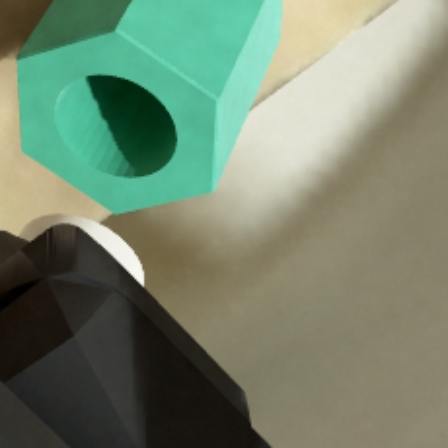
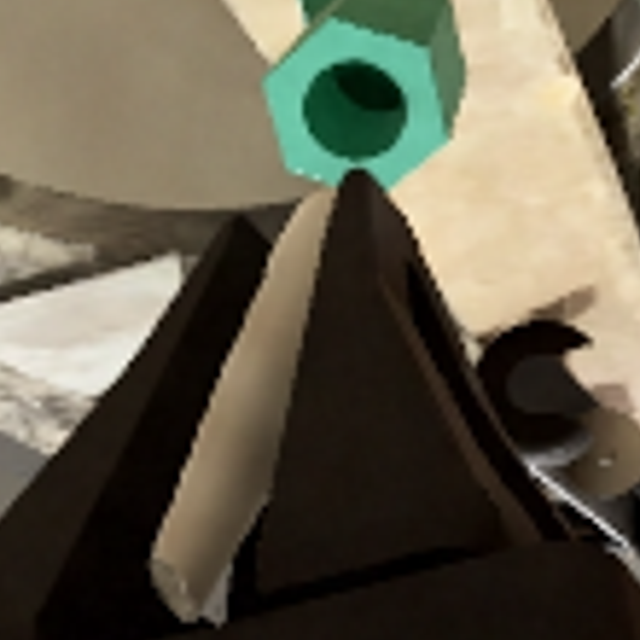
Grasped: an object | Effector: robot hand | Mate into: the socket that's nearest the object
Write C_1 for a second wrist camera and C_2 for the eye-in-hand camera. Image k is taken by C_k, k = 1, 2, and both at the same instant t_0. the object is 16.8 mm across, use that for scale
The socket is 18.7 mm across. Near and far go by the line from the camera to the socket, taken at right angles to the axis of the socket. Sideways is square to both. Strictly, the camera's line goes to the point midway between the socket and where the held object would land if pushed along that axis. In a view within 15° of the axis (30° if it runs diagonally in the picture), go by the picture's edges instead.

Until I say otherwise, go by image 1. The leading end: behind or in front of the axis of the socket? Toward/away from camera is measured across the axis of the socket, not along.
In front
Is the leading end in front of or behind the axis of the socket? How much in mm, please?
8.8 mm in front
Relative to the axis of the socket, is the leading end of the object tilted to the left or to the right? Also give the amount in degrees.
0°
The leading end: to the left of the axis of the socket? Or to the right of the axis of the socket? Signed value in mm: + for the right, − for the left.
4.3
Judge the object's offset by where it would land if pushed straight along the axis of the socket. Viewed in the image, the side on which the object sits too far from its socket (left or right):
Right
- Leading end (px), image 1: [79, 265]
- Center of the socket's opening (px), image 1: [115, 127]
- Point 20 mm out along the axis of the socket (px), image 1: [67, 215]
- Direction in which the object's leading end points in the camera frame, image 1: [0.28, -0.60, 0.75]
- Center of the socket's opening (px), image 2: [354, 111]
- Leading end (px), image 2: [344, 239]
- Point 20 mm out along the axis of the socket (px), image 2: [333, 149]
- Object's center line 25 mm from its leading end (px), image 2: [308, 313]
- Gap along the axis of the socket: 35.0 mm
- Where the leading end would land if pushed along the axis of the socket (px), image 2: [379, 159]
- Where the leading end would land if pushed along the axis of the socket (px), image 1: [163, 100]
